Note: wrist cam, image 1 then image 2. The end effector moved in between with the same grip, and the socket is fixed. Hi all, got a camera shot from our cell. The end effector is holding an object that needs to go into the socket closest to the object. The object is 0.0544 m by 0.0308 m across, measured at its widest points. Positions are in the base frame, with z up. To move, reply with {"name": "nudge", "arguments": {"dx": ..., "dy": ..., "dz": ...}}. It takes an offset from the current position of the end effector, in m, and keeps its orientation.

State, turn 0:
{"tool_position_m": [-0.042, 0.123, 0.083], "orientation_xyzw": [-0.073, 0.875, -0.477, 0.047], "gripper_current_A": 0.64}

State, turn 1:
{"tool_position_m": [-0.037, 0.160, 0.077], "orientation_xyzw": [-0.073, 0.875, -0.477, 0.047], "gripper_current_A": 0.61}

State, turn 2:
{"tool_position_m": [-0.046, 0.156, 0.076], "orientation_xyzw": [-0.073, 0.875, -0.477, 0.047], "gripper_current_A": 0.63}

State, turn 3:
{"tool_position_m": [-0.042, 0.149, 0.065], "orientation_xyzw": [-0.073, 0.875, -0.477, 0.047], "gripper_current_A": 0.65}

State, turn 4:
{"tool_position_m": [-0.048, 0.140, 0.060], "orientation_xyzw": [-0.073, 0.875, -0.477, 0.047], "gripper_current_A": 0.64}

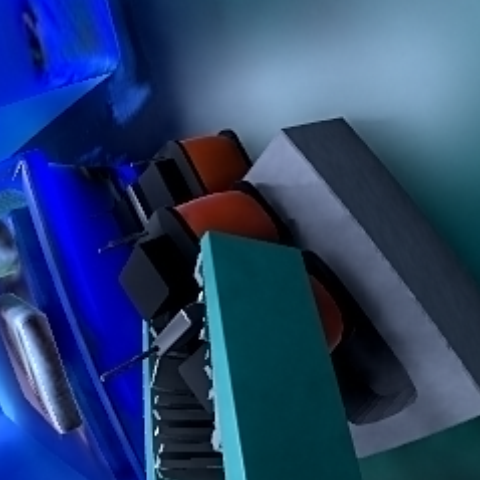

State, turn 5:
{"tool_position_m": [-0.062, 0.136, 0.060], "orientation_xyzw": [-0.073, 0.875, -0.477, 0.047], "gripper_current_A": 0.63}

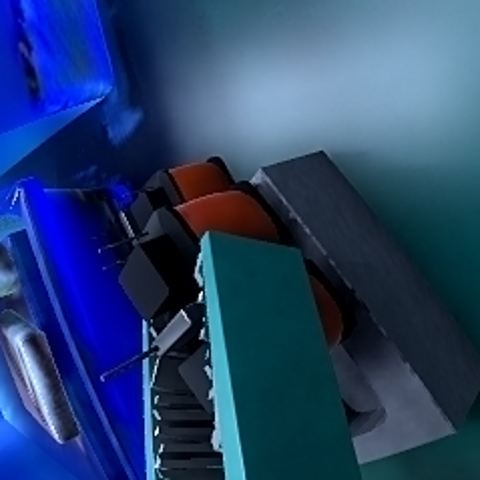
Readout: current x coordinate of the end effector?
-0.062 m

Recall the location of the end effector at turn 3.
[-0.042, 0.149, 0.065]
